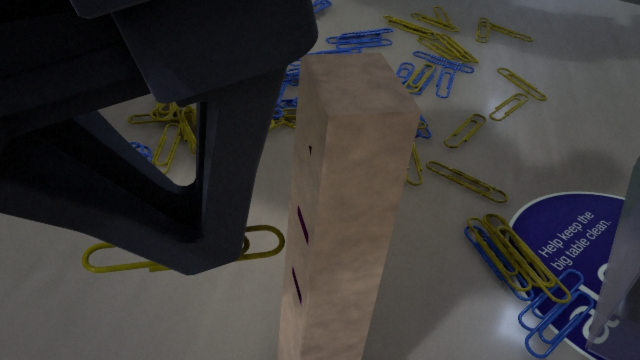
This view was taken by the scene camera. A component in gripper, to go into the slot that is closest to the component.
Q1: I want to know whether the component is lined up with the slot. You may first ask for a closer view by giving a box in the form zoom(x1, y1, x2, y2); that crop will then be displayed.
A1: zoom(210, 180, 310, 280)
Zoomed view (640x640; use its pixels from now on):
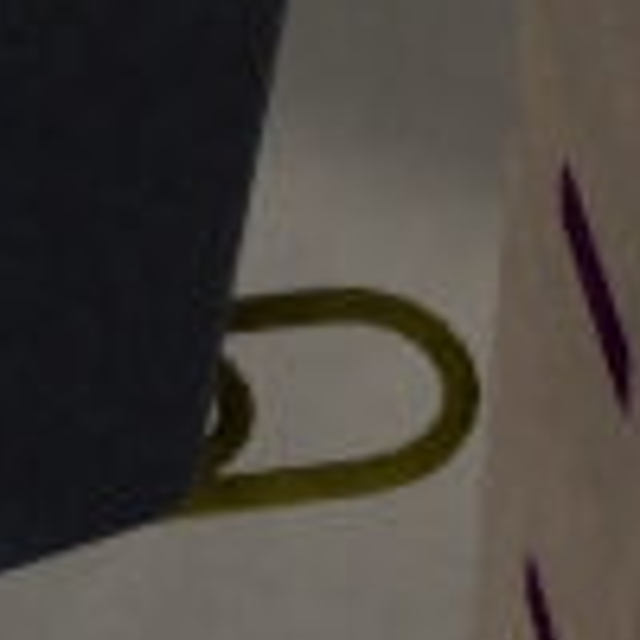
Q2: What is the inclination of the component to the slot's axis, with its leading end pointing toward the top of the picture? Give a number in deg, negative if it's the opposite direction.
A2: 1
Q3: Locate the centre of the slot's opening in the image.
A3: (594, 283)
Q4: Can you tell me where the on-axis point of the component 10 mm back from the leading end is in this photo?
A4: (237, 402)
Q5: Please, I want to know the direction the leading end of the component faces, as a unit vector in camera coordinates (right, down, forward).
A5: [0.96, -0.09, 0.26]
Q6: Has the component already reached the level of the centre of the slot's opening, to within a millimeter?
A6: No
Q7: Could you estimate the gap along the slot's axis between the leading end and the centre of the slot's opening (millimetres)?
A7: 4.9 mm
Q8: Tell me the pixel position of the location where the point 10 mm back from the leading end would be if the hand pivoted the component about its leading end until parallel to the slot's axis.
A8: (237, 399)
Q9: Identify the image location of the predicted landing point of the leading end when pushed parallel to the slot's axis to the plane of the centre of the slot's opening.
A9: (591, 361)
